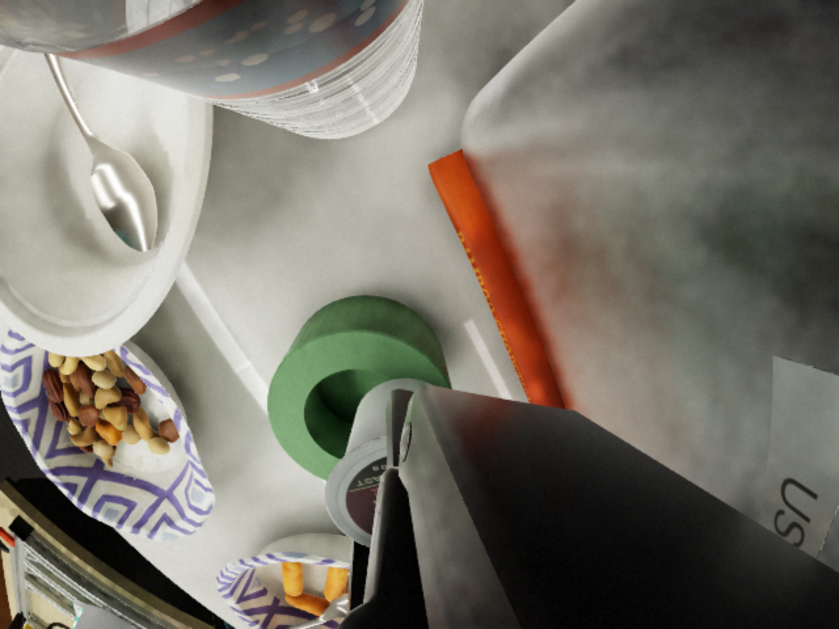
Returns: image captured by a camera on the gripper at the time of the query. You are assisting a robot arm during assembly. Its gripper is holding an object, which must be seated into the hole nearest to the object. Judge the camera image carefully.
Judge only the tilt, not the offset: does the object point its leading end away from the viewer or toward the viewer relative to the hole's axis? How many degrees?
0°

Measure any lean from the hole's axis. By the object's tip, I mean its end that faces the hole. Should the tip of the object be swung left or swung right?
It should be swung right.

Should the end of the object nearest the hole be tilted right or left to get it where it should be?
right

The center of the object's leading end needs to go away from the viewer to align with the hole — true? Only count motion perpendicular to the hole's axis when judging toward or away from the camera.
yes
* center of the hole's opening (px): (360, 419)
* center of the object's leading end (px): (403, 418)
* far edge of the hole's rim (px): (359, 463)
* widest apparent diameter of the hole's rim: 114 px
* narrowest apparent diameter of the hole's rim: 93 px
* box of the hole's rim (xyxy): [304, 369, 417, 463]
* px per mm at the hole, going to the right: 2.6
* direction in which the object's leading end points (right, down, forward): [-0.09, -0.33, 0.94]

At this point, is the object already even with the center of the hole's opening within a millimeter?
yes
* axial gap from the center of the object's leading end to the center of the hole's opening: 0.08 cm
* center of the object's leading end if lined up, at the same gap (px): (359, 421)
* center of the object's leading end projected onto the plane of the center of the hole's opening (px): (403, 417)
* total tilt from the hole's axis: 2°
